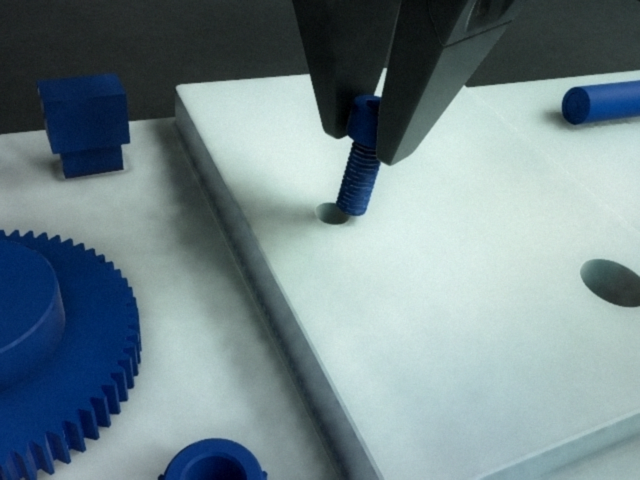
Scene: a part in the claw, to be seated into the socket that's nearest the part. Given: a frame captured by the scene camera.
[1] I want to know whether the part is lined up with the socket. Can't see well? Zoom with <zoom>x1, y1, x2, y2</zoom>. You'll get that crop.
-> <zoom>260, 120, 420, 280</zoom>
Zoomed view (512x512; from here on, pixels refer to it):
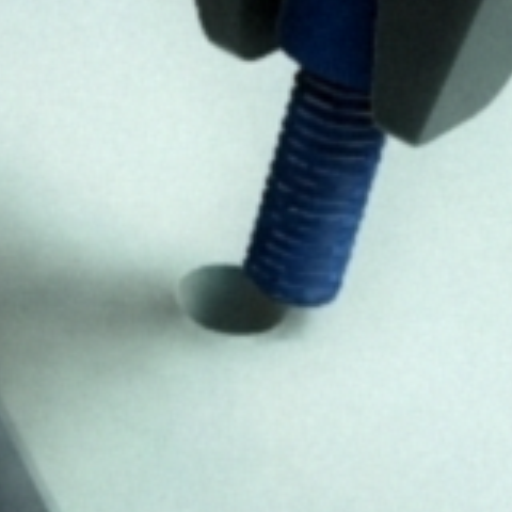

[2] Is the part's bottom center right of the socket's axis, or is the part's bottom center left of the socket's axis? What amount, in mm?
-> right, 4 mm

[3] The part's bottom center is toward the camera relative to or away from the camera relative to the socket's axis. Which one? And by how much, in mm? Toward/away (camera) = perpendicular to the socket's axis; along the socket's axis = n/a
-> 0 mm

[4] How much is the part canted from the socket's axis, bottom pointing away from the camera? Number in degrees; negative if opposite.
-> -7

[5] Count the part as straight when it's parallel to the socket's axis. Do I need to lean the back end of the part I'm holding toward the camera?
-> Yes.

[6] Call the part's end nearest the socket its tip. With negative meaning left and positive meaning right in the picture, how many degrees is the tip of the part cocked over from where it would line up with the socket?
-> -4°

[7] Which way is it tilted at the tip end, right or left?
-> left
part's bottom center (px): (290, 280)
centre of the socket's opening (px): (232, 297)
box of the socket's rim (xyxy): [177, 263, 286, 333]
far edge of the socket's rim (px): (239, 264)
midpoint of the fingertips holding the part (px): (367, 83)
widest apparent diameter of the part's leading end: 100 px
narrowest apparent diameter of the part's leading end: 51 px
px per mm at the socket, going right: 12.3
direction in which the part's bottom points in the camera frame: [-0.21, 0.80, 0.56]
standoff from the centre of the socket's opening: 3 mm
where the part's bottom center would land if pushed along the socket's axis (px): (284, 308)
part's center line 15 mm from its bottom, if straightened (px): (323, 125)
